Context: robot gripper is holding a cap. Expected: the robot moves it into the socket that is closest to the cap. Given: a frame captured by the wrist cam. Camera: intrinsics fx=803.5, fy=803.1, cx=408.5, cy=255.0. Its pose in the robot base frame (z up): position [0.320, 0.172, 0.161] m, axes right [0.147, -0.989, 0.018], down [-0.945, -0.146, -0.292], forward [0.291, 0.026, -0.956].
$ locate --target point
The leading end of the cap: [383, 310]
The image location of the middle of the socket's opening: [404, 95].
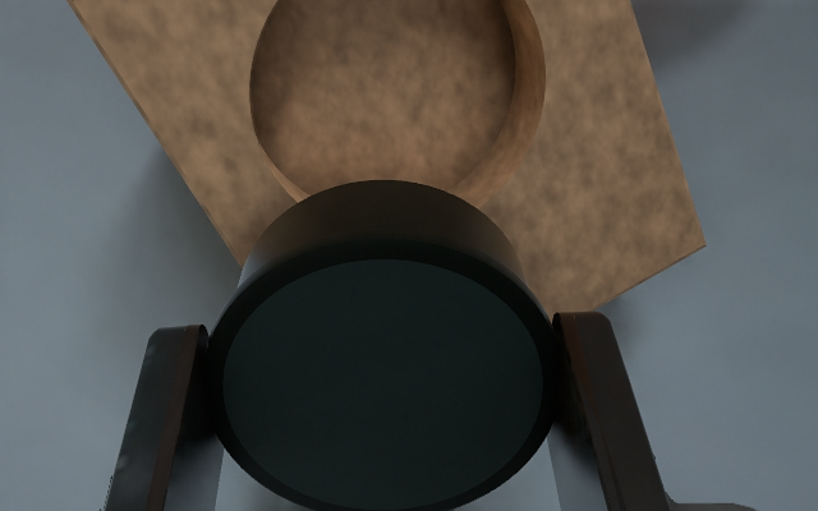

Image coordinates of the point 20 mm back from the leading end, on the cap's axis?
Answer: [383, 396]
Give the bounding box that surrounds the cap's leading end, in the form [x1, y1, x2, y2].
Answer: [238, 178, 526, 421]
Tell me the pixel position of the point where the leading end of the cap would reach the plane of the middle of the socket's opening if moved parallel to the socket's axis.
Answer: [373, 291]
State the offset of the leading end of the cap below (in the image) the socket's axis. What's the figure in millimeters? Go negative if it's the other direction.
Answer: 30.9
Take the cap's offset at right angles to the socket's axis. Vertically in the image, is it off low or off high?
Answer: Low
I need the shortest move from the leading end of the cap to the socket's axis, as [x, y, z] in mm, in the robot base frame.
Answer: [25.0, -0.9, 18.9]
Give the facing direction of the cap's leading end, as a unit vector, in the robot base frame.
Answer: [0.72, 0.12, -0.68]
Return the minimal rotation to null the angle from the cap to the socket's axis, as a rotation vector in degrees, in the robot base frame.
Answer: [8, 8, 10]
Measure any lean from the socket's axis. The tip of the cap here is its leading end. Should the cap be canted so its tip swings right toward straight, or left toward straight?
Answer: Left
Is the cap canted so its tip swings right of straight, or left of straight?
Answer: Right
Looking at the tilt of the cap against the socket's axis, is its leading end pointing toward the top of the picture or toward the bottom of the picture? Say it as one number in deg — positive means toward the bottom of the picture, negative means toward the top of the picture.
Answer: -7.0
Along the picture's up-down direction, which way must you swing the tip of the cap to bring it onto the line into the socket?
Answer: Downward
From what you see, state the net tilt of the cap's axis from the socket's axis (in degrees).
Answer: 15.0 degrees
